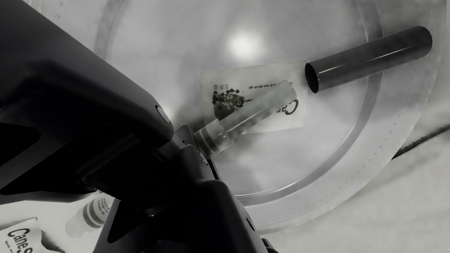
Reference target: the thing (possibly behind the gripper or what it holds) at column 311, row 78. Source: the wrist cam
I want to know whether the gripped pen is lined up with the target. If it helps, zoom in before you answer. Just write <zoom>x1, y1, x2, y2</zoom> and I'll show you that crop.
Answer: <zoom>190, 20, 350, 180</zoom>
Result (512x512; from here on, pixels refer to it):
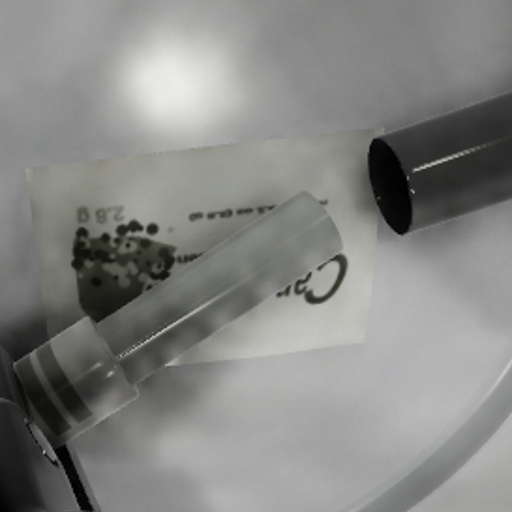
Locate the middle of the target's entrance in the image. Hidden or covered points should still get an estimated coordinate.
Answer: (389, 186)
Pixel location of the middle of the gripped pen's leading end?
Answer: (320, 222)
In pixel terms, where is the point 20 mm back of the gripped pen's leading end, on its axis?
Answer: (204, 296)
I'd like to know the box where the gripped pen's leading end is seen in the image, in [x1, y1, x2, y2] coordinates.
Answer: [298, 190, 342, 253]
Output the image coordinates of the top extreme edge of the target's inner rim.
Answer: (375, 139)
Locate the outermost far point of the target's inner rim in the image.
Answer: (373, 192)
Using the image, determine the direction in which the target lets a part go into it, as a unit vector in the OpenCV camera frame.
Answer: [0.94, -0.31, -0.12]
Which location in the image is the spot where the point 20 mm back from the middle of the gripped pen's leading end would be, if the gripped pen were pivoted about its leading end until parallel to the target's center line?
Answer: (189, 265)
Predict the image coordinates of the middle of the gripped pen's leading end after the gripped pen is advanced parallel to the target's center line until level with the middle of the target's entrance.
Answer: (387, 199)
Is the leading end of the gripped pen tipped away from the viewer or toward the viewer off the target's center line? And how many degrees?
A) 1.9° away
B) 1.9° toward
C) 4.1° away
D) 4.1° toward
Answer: C
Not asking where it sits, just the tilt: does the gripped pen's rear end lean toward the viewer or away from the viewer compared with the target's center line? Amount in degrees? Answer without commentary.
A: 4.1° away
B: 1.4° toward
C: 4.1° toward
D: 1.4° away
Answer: C
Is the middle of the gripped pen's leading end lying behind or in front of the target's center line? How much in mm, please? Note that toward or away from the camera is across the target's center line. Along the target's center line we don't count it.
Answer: 1.9 mm behind
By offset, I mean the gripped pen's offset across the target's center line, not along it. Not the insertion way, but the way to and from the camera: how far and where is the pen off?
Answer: 1.9 mm too far from the camera
